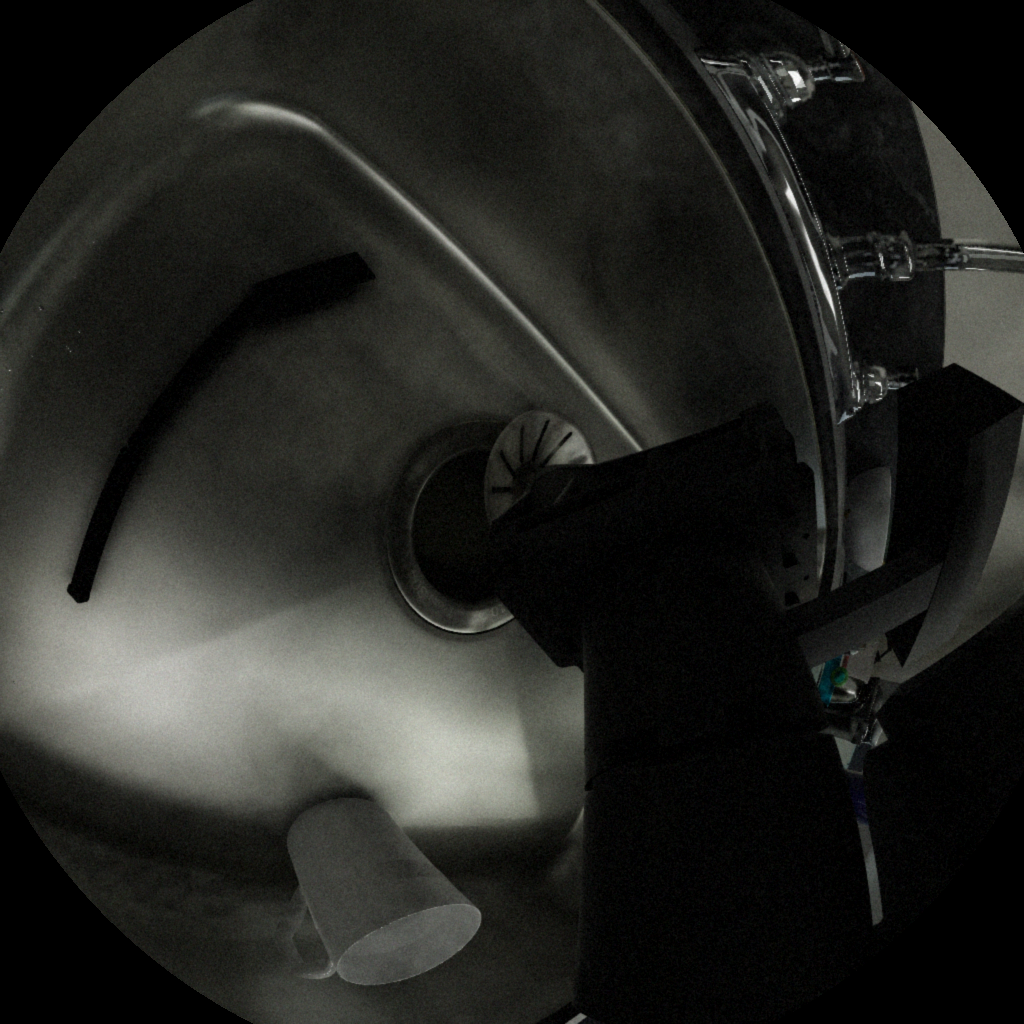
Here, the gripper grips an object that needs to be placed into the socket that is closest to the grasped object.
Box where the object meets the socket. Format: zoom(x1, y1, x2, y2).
zoom(210, 300, 760, 850)
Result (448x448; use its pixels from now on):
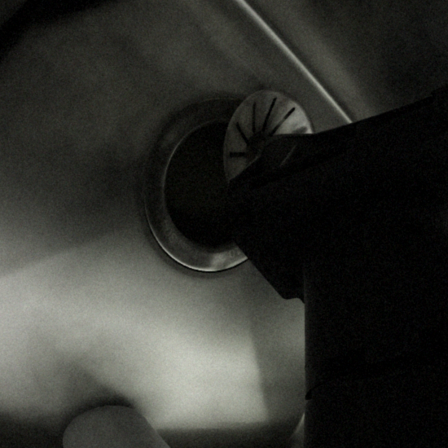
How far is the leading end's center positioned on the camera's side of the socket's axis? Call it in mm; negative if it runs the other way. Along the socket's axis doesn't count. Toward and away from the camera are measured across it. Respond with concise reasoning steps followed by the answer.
Leading end at [260, 153], socket at [227, 187]
Gap along the axis ≈ 9.0 mm
Pushed straight in, it lands at [251, 152]
Its miss has a component of 20.2 px farther from the camera
Scale that way ≈ 1.16 px/mm
Offset = 20.2 / 1.16 = 17.4 mm
So: -17.4
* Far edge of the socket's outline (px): [289, 192]
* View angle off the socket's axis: 37°
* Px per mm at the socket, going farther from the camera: 1.2
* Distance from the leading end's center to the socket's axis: 30.6 mm
